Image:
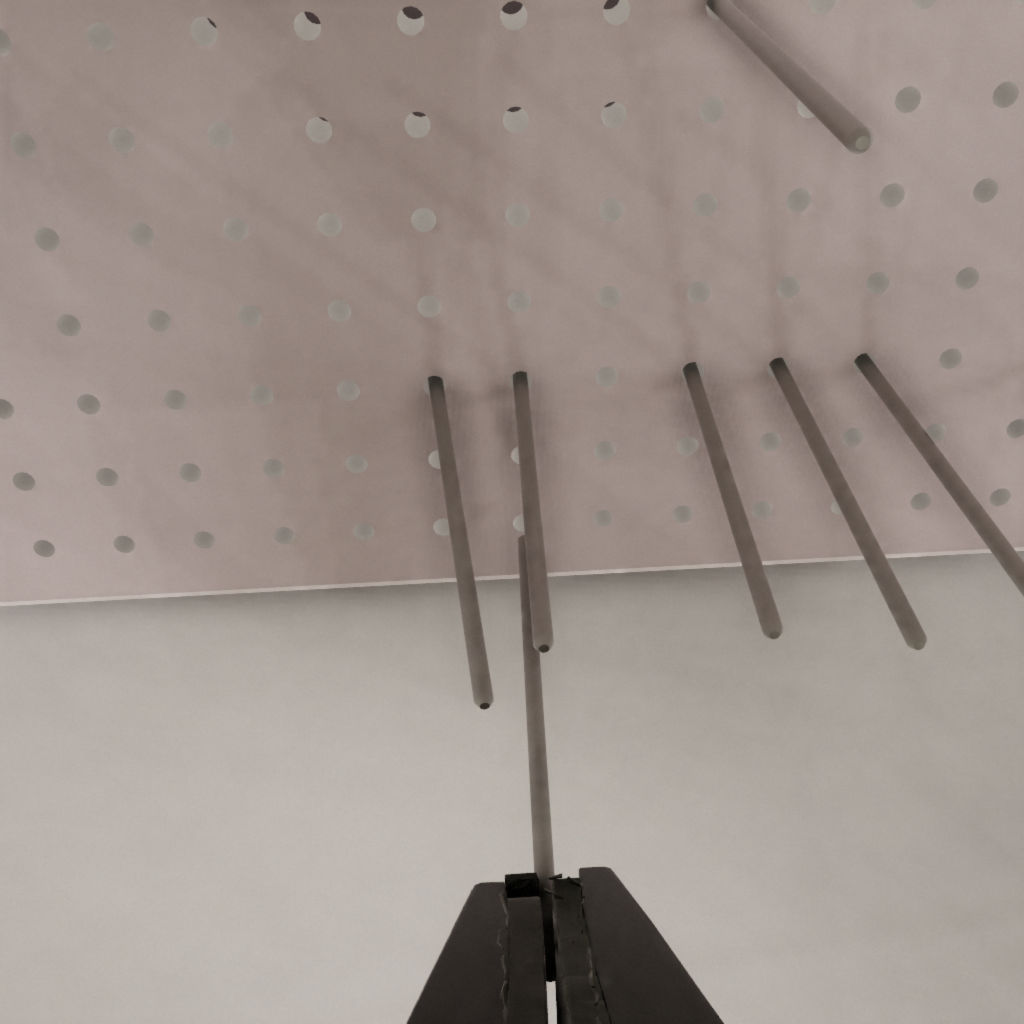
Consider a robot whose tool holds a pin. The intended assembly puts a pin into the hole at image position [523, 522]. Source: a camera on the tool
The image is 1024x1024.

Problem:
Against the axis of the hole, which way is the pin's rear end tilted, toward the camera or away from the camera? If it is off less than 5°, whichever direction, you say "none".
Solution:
none
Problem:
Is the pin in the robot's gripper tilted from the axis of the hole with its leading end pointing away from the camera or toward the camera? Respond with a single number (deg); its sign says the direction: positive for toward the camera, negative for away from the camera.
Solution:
3
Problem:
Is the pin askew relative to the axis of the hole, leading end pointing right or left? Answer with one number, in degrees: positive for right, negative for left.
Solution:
1
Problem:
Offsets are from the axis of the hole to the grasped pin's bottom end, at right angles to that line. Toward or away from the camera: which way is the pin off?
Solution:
Toward the camera
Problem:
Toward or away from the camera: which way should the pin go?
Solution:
Away from the camera
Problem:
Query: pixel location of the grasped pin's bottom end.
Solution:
(524,537)
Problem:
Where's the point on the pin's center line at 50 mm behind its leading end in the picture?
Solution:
(546,916)
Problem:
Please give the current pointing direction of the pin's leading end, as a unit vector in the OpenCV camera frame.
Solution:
[-0.03, -0.59, 0.81]
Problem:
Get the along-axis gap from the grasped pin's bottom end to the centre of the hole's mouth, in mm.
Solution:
9 mm
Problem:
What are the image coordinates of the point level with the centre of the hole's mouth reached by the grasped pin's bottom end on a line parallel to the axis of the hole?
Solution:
(521,497)
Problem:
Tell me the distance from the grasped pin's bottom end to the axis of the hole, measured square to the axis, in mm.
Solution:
4 mm
